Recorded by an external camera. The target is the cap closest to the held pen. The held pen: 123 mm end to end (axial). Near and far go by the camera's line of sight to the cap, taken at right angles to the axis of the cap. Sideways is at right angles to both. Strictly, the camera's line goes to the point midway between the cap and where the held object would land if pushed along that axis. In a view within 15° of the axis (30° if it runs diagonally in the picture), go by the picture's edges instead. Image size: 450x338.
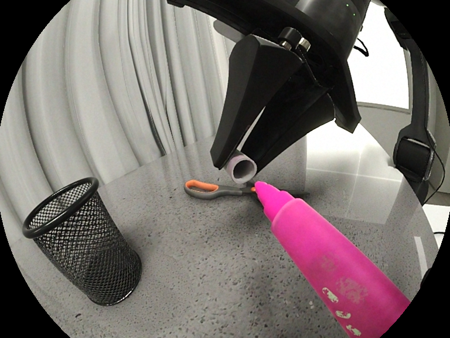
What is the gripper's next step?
It's lined up and straight, so push it straight in.

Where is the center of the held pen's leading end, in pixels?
(256,183)

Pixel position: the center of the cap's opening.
(244,170)

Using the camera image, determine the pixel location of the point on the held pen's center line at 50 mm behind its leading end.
(339,271)

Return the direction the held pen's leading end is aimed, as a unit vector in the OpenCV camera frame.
[-0.29, -0.38, 0.88]

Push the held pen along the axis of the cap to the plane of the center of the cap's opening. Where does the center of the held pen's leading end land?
(243,170)

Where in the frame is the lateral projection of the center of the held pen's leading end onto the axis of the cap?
(257,183)

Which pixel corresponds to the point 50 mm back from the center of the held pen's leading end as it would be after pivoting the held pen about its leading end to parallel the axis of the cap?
(341,270)

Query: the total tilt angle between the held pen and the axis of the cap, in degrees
1°
